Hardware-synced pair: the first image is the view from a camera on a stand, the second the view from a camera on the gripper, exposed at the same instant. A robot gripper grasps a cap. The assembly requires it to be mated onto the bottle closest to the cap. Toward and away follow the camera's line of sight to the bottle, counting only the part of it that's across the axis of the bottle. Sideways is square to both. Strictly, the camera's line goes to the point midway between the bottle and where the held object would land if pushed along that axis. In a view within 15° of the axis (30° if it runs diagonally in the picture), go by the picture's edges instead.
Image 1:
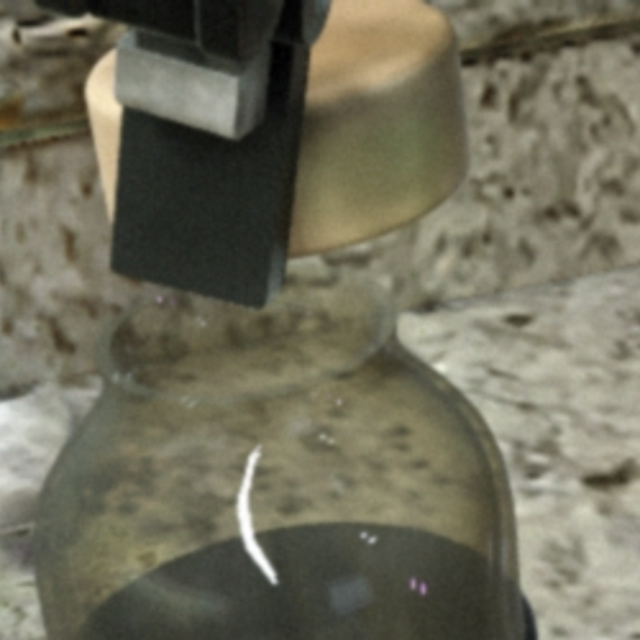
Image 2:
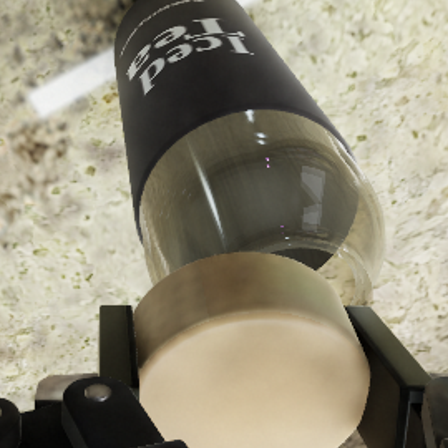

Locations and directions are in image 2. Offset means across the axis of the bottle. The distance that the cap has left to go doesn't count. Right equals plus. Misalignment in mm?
-14.4 mm
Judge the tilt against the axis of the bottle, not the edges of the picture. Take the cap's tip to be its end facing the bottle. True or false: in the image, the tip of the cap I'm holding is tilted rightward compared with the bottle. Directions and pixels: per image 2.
True
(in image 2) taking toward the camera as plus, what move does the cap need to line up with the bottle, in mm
-8.4 mm
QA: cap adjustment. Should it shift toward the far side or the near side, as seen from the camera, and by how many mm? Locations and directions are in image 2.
Far side, 8.4 mm
